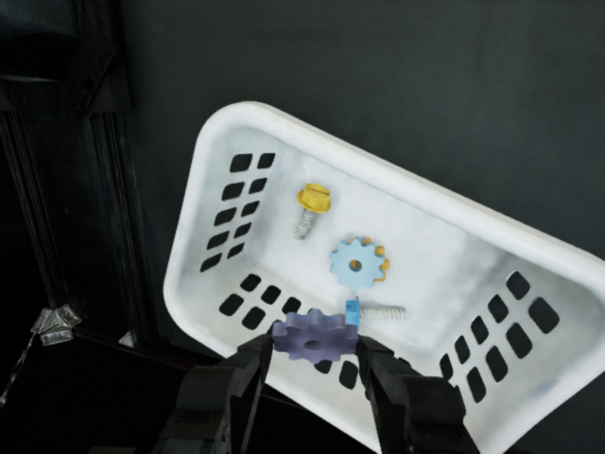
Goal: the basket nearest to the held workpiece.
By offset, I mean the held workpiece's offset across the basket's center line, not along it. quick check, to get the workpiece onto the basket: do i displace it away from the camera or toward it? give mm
toward the camera, 6.7 mm

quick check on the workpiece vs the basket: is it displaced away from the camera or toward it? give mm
away from the camera, 6.7 mm

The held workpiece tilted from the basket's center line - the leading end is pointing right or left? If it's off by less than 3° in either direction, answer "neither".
Left

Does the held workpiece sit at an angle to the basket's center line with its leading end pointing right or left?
Left

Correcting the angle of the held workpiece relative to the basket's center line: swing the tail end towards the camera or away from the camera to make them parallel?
Towards

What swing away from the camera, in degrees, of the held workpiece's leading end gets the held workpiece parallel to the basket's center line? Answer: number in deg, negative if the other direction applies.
20.1

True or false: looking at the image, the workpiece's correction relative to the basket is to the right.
True
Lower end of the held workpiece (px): [315, 331]
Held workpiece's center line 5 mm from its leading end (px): [314, 339]
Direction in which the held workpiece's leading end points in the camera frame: [0.05, -0.68, 0.73]
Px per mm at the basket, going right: 1.4
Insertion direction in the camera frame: [0.32, -0.31, 0.90]
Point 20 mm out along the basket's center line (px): [336, 321]
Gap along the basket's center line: 29.8 mm
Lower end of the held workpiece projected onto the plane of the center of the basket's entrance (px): [326, 306]
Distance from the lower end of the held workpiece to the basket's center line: 12.3 mm
